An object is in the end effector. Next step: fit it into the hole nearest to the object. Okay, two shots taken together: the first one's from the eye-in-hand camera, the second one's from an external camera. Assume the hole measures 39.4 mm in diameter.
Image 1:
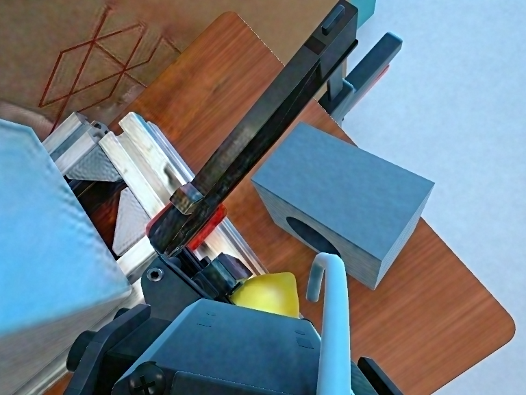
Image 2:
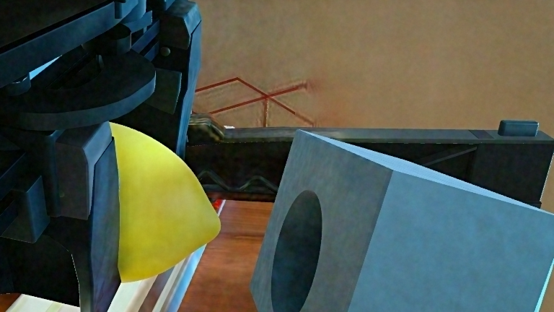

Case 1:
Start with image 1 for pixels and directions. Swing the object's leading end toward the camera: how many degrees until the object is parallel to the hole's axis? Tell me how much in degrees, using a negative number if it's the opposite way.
0

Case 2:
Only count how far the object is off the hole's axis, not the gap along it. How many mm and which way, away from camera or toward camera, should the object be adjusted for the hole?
4.9 mm away from the camera.

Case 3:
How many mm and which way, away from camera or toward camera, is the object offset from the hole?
4.9 mm toward the camera.
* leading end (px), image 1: (292, 273)
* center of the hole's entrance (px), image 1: (312, 238)
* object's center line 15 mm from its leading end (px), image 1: (275, 295)
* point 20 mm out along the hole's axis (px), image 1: (292, 265)
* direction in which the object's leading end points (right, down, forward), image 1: [0.64, -0.74, 0.22]
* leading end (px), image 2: (220, 229)
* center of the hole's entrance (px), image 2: (294, 254)
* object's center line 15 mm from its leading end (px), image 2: (165, 216)
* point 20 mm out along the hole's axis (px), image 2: (229, 240)
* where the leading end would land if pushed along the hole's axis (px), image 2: (301, 247)
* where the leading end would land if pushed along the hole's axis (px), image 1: (318, 240)
